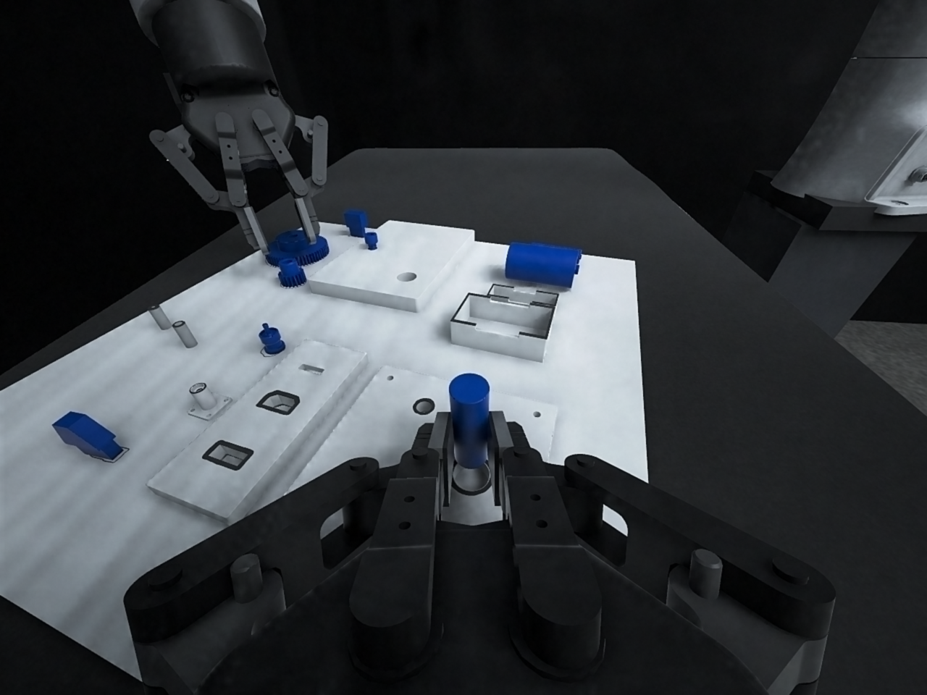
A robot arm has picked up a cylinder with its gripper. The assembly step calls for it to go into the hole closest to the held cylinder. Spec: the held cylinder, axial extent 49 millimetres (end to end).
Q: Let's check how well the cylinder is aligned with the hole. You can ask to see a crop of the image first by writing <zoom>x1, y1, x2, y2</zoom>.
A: <zoom>390, 330, 580, 520</zoom>
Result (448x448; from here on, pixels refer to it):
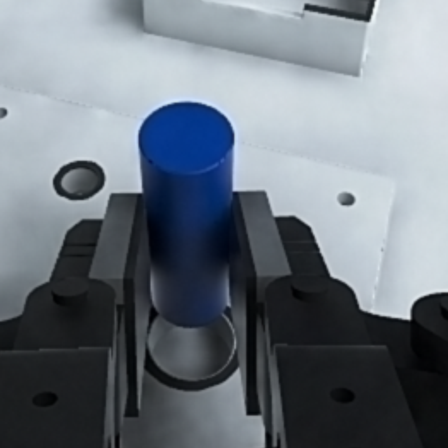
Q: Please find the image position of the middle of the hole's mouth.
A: [191, 339]
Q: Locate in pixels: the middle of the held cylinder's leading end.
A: [190, 293]
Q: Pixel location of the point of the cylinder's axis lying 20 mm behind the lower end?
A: [188, 236]
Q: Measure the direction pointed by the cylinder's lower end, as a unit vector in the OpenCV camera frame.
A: [0.03, 0.74, 0.68]
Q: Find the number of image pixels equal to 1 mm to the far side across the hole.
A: 4.6
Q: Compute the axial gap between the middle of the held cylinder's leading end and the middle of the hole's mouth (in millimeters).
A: 3
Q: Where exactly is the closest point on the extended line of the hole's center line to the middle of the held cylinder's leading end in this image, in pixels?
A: [191, 332]
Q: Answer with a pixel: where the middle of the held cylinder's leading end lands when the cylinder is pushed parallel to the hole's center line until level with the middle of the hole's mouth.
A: [190, 300]
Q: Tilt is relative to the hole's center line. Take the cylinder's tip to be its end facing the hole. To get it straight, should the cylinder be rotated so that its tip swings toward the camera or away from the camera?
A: Toward the camera
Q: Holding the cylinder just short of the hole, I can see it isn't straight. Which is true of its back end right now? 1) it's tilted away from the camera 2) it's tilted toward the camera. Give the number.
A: 2
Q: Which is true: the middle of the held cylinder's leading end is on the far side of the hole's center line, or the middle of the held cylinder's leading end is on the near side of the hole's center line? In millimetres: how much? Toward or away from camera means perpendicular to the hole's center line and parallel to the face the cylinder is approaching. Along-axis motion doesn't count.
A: 9 mm to the far side
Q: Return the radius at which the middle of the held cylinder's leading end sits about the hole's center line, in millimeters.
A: 9
